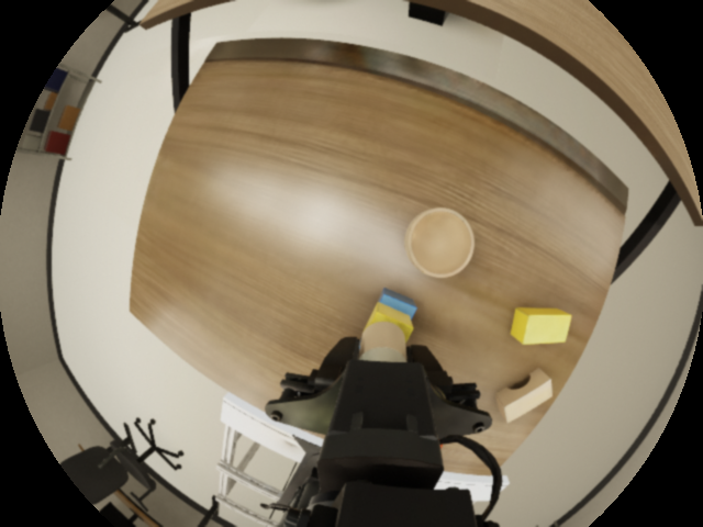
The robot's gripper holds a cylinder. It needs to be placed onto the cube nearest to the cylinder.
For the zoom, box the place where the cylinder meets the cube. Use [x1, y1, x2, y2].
[330, 280, 440, 390]
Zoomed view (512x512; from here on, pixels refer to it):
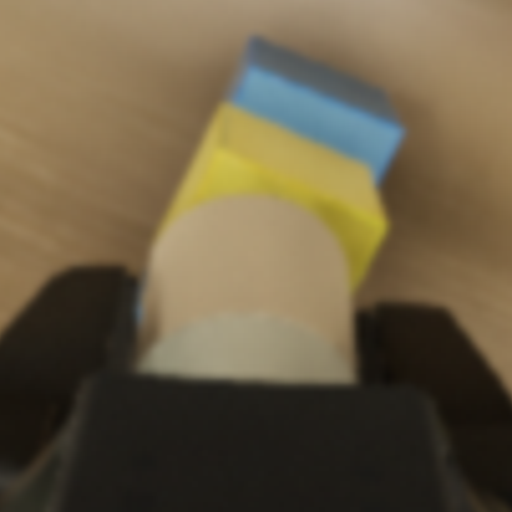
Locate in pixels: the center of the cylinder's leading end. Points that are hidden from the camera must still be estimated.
(247, 278)
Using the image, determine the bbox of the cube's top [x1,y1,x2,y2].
[136, 146, 392, 381]
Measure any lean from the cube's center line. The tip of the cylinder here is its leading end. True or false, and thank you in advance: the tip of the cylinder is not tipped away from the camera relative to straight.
True
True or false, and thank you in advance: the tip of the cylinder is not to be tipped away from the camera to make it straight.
False
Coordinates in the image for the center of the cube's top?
(263, 268)
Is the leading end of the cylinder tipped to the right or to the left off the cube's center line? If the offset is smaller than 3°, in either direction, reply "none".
none
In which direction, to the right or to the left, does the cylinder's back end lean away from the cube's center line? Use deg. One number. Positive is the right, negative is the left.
0
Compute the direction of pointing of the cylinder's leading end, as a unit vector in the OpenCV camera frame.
[0.13, -0.28, 0.95]
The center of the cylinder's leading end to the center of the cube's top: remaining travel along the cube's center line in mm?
3.8 mm
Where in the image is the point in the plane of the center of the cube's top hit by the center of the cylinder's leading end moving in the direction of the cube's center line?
(248, 268)
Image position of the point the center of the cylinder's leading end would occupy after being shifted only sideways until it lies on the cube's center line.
(263, 278)
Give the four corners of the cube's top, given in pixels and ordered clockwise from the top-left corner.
(217, 146), (392, 224), (305, 381), (136, 309)
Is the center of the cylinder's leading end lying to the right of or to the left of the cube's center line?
Left
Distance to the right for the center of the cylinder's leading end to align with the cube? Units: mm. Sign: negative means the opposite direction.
+2.4
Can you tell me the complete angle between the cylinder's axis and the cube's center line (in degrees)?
11
